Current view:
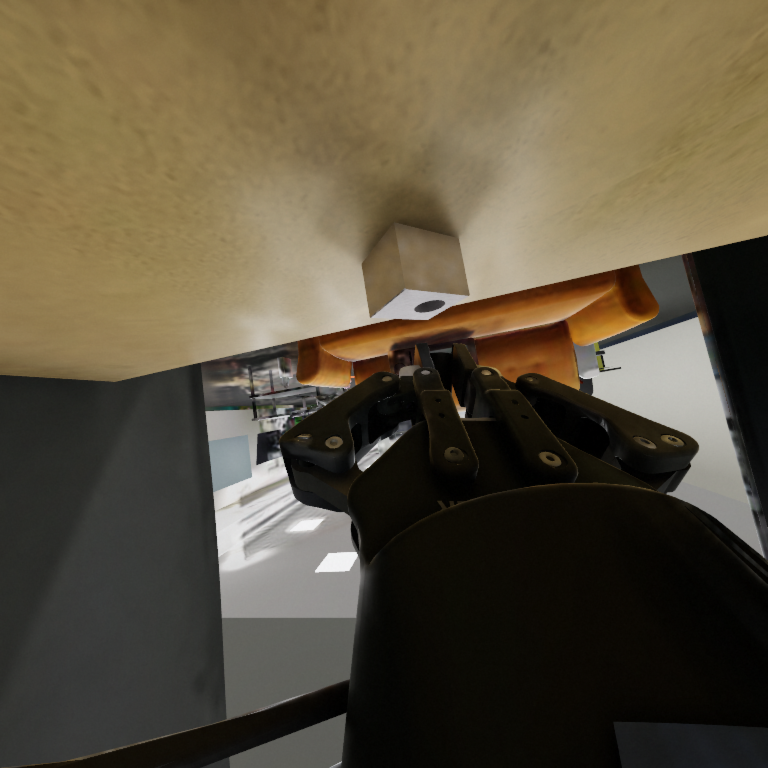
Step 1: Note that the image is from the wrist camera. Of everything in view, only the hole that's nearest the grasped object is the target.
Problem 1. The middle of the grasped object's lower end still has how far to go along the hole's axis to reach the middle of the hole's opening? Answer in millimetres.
31.2 mm

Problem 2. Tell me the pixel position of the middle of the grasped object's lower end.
(438, 355)

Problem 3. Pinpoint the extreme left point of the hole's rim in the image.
(414, 310)

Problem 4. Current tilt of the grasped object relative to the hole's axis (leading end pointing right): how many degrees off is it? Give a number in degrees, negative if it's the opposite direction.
10

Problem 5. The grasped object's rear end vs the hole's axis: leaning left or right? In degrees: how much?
10 degrees left

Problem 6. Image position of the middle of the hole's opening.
(429, 306)

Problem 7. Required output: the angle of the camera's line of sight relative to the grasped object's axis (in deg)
78

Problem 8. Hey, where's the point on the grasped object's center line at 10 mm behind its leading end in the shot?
(438, 371)

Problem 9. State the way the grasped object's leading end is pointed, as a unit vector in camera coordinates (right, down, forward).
[0.02, -0.99, 0.10]

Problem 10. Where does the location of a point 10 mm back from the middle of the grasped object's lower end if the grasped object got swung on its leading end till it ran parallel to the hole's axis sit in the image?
(441, 371)
